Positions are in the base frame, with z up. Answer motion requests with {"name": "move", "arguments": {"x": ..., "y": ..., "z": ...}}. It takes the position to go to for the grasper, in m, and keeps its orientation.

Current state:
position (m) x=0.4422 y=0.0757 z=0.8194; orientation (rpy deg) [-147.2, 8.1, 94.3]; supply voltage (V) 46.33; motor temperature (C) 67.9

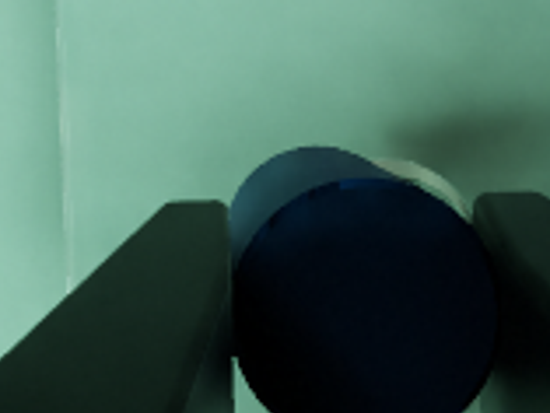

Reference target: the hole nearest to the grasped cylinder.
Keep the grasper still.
{"name": "move", "arguments": {"x": 0.4422, "y": 0.0757, "z": 0.8194}}
